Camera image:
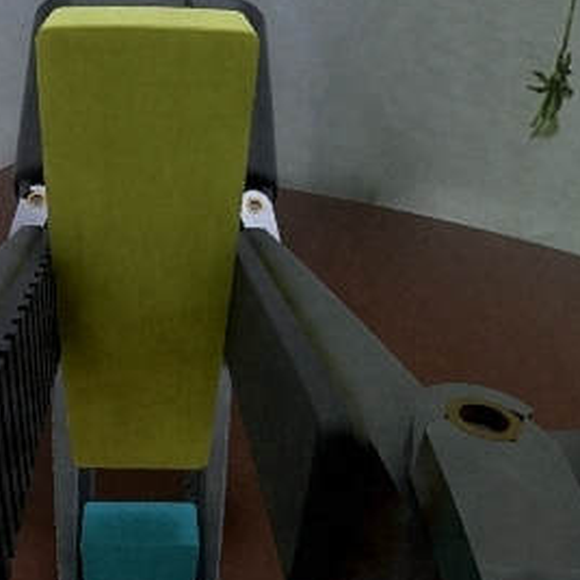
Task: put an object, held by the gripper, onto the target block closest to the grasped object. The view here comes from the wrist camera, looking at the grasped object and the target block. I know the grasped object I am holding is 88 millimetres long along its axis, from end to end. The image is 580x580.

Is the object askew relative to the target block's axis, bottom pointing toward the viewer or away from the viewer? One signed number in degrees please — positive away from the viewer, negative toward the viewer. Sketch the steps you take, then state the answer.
If it were straight, the object would be seen about 49° from end-on
It's seen about 39° from end-on
Its tail end leans 49 - 39 = 10° toward the viewer, so its bottom points away from the viewer
So: 10
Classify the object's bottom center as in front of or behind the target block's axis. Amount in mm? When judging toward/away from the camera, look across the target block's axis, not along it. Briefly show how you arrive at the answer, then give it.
Bottom at (140, 445), target block at (139, 522)
Gap along the axis ≈ 25.7 mm
Pushed straight on, it lands at (138, 524)
Its miss has a component of 2.1 px toward the viewer
Scale that way ≈ 3.03 px/mm
Offset = 2.1 / 3.03 = 0.7 mm
So: In front, 0.7 mm
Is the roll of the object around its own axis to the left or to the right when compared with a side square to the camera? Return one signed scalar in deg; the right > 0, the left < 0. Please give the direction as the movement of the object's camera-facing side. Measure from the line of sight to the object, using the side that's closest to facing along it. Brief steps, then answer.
Across its bottom, its midline runs from (75, 444) to (205, 446)
Square to the camera, that would run from (75, 444) to (205, 446)
So it's rolled about 0°
So: 0
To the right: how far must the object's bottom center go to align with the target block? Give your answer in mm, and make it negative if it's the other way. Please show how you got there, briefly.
Bottom at (140, 445), target block at (139, 522)
Gap along the axis ≈ 25.7 mm
Pushed straight on, it lands at (138, 524)
Its miss has a component of 1.0 px to the left
Scale that way ≈ 4.09 px/mm
Offset = 1.0 / 4.09 = 0.2 mm
So: 0.2
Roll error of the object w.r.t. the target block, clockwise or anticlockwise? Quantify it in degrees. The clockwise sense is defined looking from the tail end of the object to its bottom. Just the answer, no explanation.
Clockwise, 1°
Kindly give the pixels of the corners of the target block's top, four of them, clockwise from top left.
(84, 499), (194, 500), (198, 544), (80, 543)
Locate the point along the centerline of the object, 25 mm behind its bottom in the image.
(141, 361)
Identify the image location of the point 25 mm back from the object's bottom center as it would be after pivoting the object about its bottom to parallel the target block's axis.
(142, 348)
